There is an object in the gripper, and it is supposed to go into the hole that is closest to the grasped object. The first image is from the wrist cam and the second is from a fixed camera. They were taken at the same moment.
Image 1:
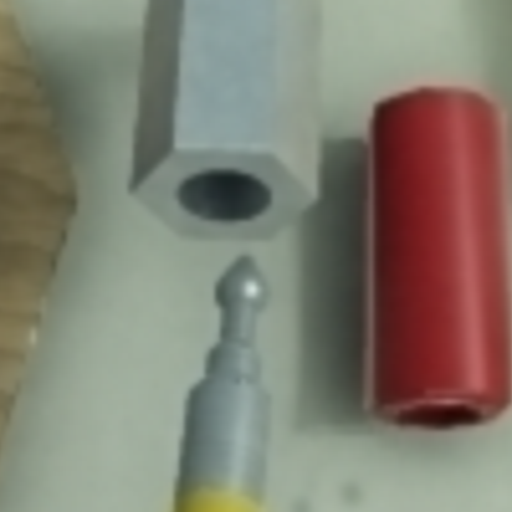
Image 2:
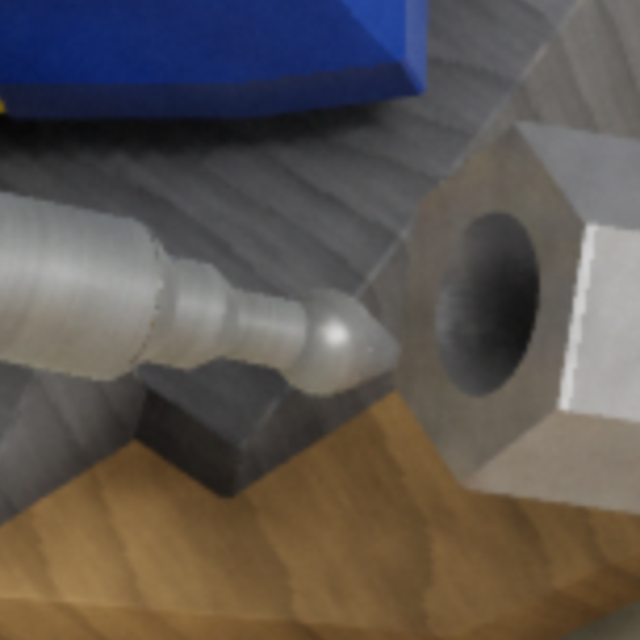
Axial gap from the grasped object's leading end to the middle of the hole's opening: 6 mm
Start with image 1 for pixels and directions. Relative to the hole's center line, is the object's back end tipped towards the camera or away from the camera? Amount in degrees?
1.0 degrees towards
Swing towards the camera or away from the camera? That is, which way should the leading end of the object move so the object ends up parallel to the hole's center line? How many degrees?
1.0 degrees towards
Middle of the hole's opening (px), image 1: [223, 196]
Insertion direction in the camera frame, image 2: [0.79, 0.12, 0.60]
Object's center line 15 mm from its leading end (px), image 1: [232, 378]
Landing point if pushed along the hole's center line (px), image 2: [486, 370]
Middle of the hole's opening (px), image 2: [487, 304]
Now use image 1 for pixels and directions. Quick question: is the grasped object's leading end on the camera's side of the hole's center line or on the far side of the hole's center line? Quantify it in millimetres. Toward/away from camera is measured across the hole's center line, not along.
3 mm to the far side
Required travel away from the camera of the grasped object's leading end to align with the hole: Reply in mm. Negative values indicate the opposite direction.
-3
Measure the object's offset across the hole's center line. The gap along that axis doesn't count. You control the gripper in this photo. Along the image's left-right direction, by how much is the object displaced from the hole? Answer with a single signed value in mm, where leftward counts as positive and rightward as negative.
-3 mm
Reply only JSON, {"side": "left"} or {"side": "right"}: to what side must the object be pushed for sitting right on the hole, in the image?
{"side": "left"}
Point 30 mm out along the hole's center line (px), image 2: [27, 233]
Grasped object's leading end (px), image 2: [393, 356]
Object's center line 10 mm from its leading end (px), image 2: [238, 324]
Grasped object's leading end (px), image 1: [246, 258]
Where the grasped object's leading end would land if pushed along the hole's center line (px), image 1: [248, 210]
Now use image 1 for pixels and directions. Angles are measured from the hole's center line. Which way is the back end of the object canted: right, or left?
It's canted left.
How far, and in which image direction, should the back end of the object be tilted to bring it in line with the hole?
3.4° to the right
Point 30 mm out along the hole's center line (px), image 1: [211, 443]
